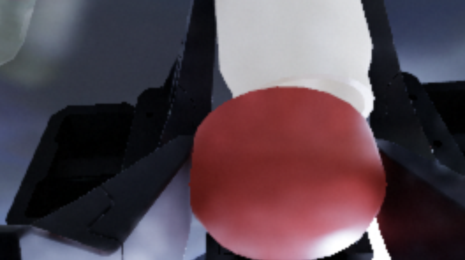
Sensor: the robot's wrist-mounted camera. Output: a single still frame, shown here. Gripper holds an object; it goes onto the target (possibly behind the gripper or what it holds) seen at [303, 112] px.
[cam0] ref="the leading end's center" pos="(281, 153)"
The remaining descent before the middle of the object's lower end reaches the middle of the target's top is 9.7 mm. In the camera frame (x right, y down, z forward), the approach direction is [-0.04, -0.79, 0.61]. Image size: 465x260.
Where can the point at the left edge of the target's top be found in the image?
(233, 121)
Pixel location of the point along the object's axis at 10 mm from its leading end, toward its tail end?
(285, 189)
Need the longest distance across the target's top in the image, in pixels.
141
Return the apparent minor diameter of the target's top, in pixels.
67
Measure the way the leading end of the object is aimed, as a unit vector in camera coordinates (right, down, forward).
[0.01, -0.59, 0.80]
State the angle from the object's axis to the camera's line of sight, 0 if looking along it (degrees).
49.9
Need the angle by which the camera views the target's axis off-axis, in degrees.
61.7
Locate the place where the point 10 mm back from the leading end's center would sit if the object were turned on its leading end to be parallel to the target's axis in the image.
(286, 196)
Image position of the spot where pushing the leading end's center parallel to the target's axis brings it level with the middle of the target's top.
(277, 116)
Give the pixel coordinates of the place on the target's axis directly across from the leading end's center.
(308, 150)
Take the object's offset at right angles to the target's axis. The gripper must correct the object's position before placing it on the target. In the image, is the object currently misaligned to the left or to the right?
To the left
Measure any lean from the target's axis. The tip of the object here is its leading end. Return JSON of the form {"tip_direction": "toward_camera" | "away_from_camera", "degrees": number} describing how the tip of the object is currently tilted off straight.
{"tip_direction": "away_from_camera", "degrees": 16.3}
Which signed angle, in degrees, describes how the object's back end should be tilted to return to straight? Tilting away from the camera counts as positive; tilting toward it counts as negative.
+16.3°
